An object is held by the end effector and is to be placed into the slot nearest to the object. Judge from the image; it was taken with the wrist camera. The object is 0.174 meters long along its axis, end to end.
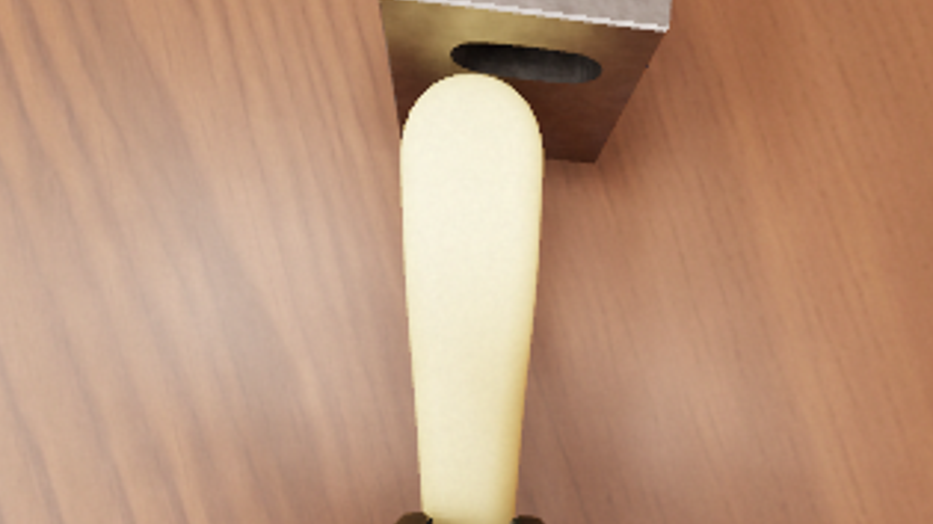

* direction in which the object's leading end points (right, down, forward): [0.00, -0.99, 0.12]
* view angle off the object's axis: 61 degrees
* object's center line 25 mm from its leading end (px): (472, 228)
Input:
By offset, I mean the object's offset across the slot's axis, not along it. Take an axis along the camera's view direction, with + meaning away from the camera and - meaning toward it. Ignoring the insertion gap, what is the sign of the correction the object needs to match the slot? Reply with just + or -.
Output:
-
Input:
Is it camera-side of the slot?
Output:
No.
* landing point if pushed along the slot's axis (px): (472, 76)
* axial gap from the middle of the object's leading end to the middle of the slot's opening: 0.2 mm
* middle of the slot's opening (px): (526, 63)
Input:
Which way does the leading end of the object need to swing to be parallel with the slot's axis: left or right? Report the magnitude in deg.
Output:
5 degrees right
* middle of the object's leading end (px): (472, 77)
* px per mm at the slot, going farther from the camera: 3.6
